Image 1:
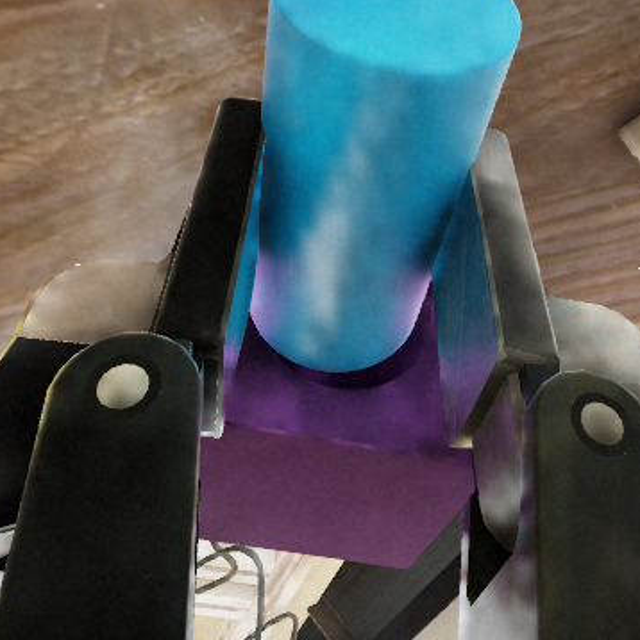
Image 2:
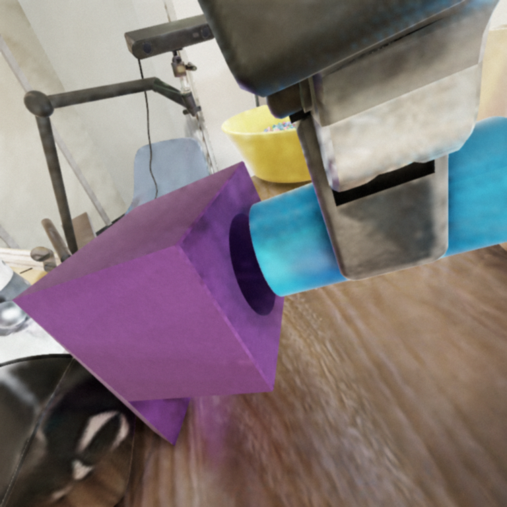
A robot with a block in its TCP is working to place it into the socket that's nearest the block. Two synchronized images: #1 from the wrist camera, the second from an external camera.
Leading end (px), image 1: [334, 294]
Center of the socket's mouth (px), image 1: [345, 303]
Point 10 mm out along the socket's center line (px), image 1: [357, 271]
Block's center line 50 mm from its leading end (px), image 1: [384, 61]
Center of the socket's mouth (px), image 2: [255, 263]
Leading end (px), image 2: [268, 250]
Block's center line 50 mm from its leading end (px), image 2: [454, 193]
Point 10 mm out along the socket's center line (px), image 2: [286, 255]
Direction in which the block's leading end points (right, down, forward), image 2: [-0.91, 0.28, 0.30]
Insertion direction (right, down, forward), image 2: [-0.90, 0.25, 0.36]
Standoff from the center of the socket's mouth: 5 mm
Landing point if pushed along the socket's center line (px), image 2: [255, 253]
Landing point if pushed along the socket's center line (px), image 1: [329, 309]
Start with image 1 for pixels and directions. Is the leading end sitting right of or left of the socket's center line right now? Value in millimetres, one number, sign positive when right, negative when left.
-2
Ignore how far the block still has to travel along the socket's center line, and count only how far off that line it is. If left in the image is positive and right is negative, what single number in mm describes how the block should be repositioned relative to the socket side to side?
-2 mm
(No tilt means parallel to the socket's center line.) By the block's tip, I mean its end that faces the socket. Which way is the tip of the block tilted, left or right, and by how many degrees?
Right, 4 degrees
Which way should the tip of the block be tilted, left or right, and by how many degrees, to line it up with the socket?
Left, 4 degrees
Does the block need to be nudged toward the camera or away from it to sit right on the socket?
Away from it
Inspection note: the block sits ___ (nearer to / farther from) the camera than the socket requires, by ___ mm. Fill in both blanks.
Nearer to, 2 mm
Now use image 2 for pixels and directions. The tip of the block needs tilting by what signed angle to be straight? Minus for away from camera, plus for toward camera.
-4°
